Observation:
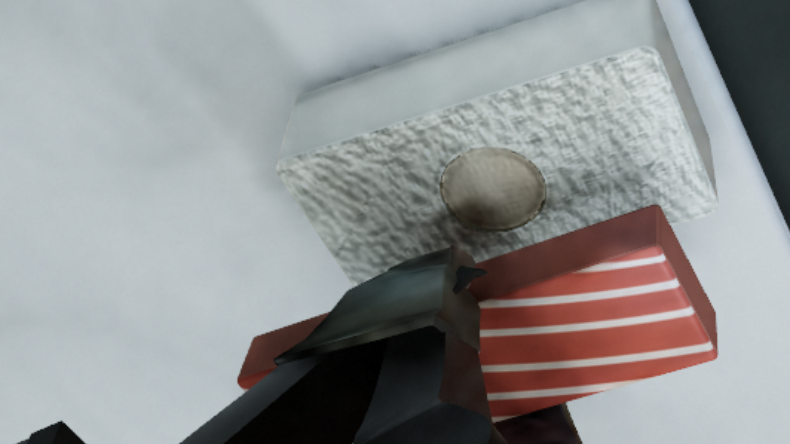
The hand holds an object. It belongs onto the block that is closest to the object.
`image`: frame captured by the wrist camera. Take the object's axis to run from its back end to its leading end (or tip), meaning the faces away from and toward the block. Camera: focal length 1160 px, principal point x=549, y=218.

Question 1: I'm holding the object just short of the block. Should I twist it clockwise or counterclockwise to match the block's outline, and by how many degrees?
Clockwise, 4 degrees.
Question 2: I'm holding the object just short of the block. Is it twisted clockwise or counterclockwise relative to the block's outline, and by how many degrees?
Counterclockwise, 4 degrees.
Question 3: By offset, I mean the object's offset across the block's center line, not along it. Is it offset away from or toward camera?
Away
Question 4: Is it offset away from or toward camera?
Away
